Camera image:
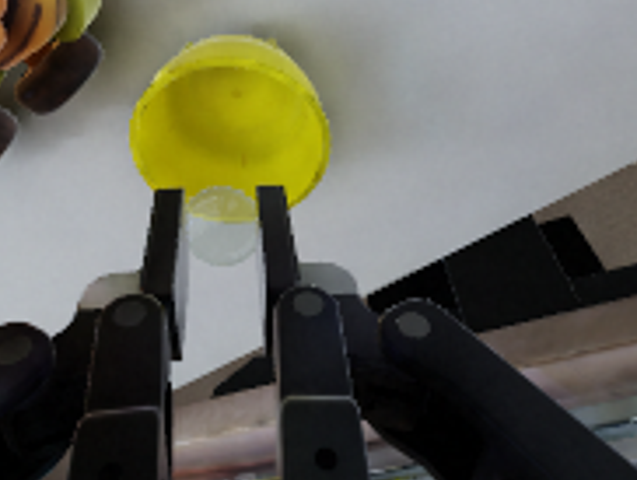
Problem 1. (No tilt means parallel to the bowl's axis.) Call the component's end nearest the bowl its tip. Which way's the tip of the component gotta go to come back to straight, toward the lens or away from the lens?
Toward
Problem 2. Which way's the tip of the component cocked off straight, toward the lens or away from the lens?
Away
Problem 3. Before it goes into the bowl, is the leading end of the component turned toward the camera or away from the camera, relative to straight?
away
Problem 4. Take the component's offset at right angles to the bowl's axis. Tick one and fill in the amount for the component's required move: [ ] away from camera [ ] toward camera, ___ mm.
Toward camera, 7.5 mm
